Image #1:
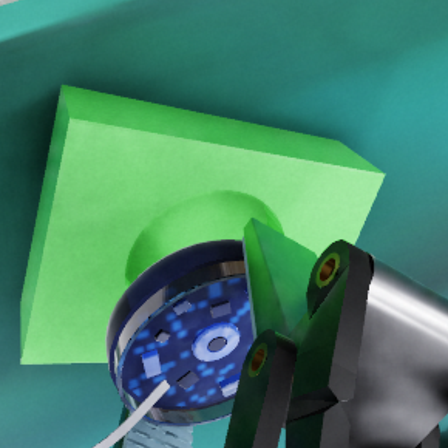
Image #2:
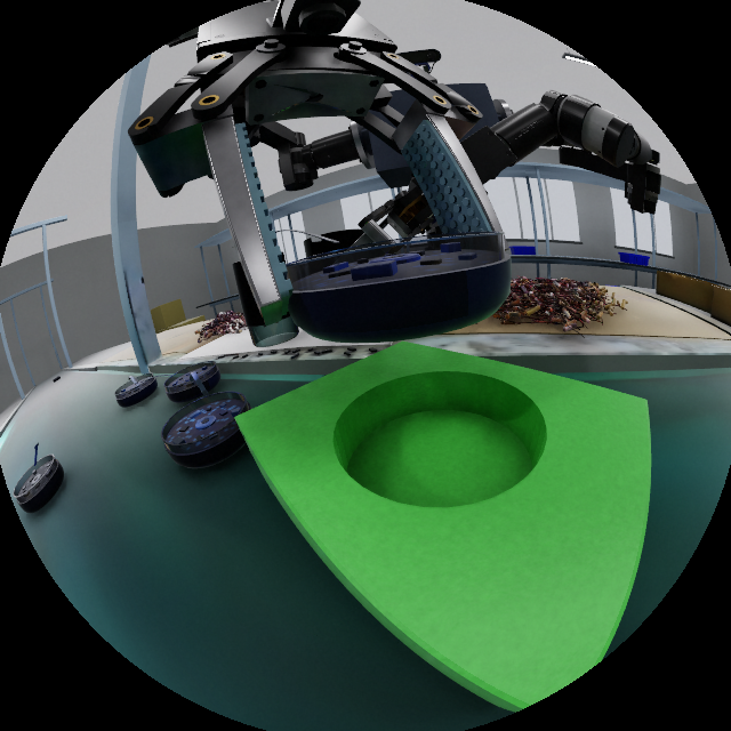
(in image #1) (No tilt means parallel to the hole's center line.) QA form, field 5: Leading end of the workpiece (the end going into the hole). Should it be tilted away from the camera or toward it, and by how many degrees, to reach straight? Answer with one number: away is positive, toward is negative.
5°

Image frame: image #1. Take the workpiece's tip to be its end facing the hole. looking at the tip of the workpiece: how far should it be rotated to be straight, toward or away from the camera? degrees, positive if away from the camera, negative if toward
+5°

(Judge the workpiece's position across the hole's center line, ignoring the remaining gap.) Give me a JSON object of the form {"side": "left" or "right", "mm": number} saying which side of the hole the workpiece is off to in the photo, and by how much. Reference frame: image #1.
{"side": "left", "mm": 9.7}

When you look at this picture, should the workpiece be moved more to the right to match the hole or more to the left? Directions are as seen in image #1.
right

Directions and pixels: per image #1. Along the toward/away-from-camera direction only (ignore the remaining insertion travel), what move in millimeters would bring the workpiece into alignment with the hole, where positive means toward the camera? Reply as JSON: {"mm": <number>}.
{"mm": -11.6}

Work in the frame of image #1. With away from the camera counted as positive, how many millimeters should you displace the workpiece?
11.6 mm

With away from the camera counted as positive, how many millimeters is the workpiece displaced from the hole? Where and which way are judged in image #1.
-11.6 mm
